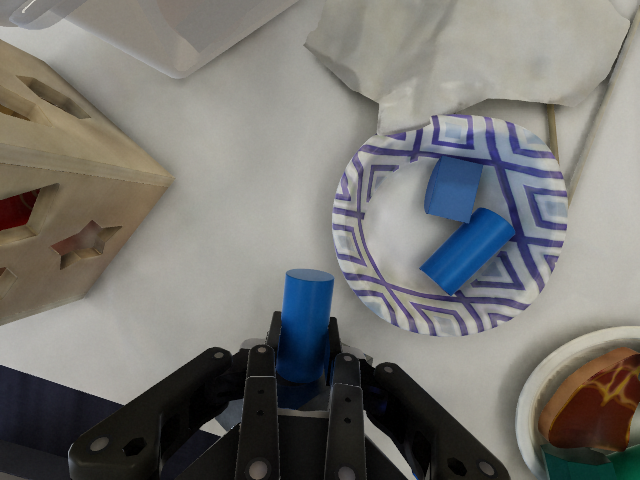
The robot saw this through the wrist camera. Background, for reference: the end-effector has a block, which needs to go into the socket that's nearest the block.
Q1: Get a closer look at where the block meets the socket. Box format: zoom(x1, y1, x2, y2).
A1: zoom(180, 210, 360, 390)
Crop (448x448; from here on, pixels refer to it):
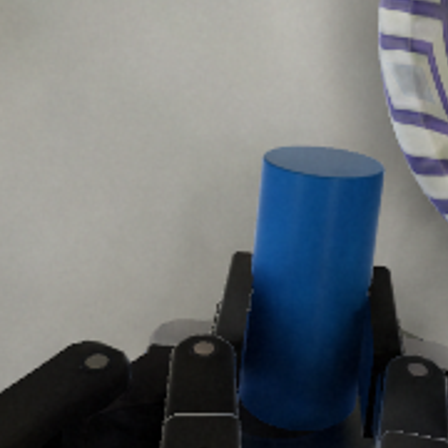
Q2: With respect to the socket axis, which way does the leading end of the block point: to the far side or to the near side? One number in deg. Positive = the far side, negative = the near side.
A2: 0.3
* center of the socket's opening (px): (275, 399)
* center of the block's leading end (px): (298, 394)
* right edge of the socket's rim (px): (334, 405)
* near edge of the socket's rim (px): (269, 438)
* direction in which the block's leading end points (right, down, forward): [-0.11, 0.99, 0.12]
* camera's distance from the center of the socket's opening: 19.1 cm
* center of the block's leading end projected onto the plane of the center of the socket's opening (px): (297, 403)
